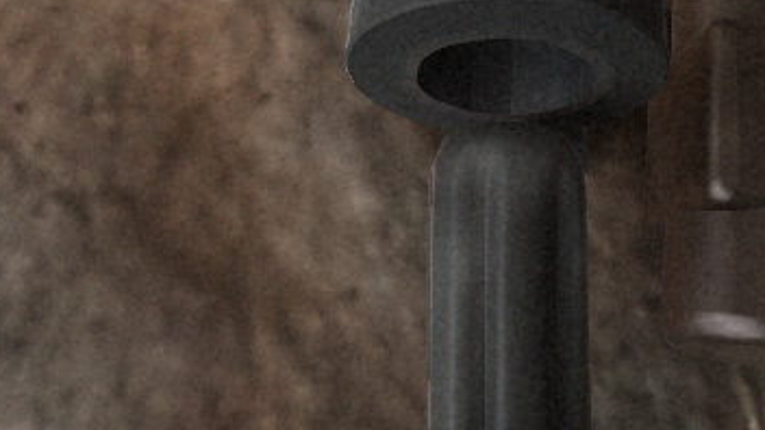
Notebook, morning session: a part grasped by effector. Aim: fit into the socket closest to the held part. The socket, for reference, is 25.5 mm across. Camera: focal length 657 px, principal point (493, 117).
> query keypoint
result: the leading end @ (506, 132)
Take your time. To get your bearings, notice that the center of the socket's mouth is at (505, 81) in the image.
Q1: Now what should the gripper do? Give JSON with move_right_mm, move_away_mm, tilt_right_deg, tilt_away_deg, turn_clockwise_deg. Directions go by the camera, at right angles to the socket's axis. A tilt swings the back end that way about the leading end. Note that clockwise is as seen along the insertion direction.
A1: {"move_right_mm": -0.2, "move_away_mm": -2.6, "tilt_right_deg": -1, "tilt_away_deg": 1, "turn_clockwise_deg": 0}
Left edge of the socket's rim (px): (415, 79)
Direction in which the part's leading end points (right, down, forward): [0.00, -0.92, 0.38]
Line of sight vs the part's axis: 69 degrees
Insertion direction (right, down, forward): [0.03, -0.93, 0.37]
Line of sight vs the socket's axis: 65 degrees
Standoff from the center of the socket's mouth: 6.8 mm
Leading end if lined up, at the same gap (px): (504, 126)
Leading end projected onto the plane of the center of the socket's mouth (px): (506, 89)
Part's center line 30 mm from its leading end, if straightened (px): (501, 357)
